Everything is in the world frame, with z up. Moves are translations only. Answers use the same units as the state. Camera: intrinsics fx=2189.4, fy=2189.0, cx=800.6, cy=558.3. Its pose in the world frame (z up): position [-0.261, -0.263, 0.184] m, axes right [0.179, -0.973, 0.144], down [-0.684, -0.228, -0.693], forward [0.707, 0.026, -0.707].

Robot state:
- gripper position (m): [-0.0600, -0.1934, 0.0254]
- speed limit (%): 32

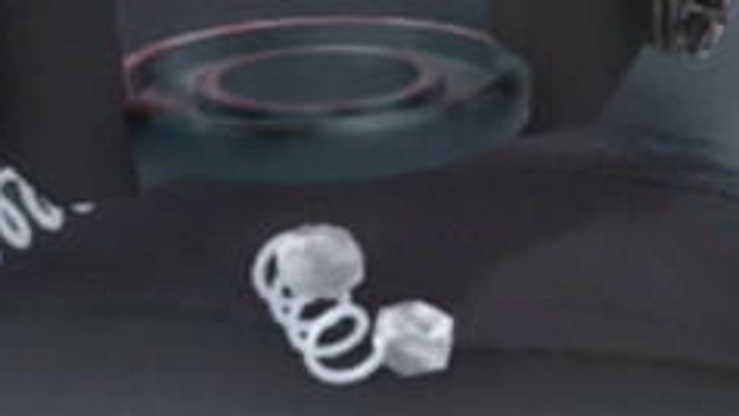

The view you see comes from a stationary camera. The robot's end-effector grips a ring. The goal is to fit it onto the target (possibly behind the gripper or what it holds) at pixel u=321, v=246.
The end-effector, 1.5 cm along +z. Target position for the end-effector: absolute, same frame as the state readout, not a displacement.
[-0.0600, -0.1934, 0.0404]
